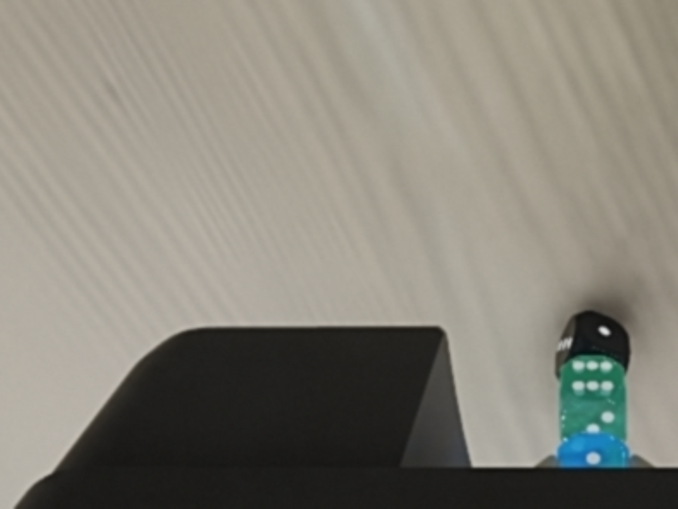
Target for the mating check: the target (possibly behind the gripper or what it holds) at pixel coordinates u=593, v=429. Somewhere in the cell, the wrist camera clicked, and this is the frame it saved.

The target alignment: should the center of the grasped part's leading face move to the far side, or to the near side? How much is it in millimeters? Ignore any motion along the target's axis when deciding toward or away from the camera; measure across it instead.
near side, 1.8 mm

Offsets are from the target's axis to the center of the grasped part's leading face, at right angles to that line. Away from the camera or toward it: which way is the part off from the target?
away

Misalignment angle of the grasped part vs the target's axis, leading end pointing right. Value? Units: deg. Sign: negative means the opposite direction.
0

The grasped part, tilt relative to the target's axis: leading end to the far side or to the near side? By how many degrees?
0 degrees
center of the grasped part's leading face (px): (592, 458)
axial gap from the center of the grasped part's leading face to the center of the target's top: 5.4 mm
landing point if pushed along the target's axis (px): (592, 436)
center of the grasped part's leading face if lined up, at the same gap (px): (594, 451)
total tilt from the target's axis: 0 degrees
